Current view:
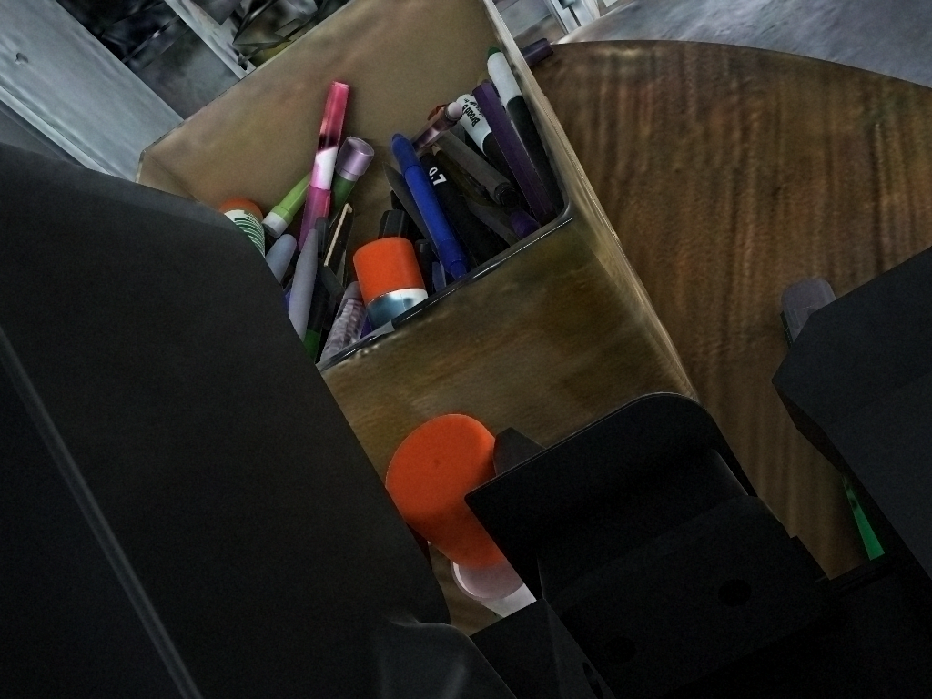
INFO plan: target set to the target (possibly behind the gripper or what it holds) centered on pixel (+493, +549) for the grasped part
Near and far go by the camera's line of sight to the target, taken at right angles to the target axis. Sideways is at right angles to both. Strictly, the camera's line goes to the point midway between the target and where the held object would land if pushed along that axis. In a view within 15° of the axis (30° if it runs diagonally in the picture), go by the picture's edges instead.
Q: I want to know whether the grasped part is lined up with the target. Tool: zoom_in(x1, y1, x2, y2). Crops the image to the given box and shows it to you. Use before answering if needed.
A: zoom_in(370, 380, 640, 650)
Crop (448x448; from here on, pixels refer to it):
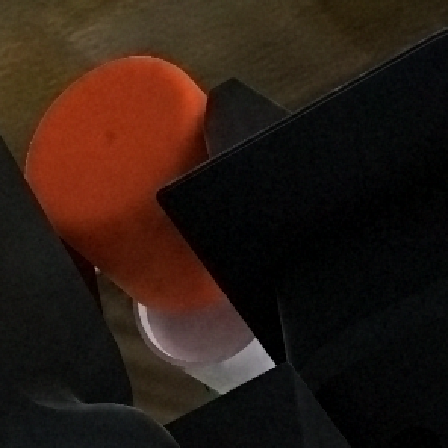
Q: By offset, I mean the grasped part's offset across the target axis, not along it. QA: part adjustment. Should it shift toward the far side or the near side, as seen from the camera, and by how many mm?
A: Near side, 4.6 mm
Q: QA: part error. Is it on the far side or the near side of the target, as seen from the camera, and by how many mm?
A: Far side, 4.6 mm
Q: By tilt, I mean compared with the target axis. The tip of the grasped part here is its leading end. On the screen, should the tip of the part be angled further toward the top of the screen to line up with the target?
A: Yes
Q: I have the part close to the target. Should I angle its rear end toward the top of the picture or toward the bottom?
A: Bottom
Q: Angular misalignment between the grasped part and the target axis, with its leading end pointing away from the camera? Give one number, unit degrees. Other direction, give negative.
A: -3
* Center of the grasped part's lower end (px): (194, 222)
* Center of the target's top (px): (205, 281)
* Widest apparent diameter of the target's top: 174 px
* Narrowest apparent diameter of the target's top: 140 px
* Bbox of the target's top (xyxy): [132, 200, 281, 368]
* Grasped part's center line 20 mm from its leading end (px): (118, 150)
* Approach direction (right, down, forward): [0.51, 0.52, 0.68]
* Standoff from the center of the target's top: 3.2 mm
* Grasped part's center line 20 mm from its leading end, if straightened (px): (115, 163)
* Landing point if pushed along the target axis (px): (205, 231)
